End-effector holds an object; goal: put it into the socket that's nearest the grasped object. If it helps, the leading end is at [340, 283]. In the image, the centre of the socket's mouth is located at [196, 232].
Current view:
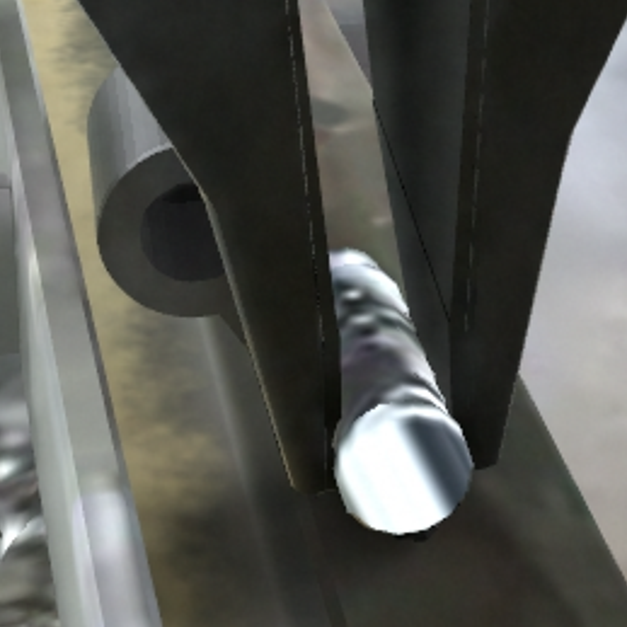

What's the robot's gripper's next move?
Shift the object 10 mm left and 5 mm to the near side. Then slide it straight in.
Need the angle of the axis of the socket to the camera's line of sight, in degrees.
27 degrees
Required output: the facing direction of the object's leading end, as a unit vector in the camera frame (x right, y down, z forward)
[-0.19, -0.38, 0.90]
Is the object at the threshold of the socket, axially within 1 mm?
no
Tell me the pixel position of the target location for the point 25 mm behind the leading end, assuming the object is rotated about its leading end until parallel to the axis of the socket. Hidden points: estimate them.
[398, 465]
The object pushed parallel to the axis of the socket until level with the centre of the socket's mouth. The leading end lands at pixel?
[331, 255]
